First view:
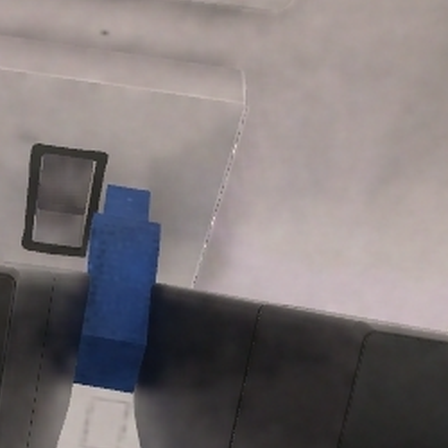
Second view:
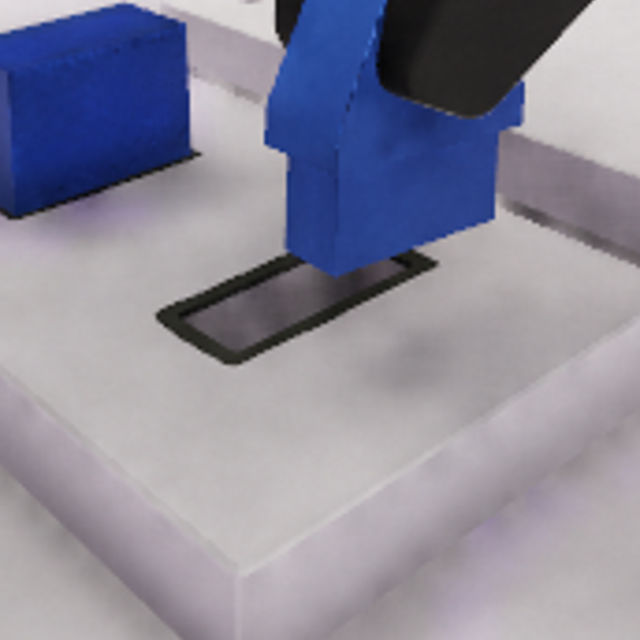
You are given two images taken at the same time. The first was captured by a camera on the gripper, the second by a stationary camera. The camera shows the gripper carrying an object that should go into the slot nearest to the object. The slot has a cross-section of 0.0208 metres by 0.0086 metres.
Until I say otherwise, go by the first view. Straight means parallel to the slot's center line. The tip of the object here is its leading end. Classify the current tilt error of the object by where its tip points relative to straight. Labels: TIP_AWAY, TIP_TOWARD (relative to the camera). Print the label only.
TIP_AWAY

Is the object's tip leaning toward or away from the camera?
It's leaning away from the camera.

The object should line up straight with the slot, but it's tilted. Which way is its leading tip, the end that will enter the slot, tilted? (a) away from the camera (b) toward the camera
a

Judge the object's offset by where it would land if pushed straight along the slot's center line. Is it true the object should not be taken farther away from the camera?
No

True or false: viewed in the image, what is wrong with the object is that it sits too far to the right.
True
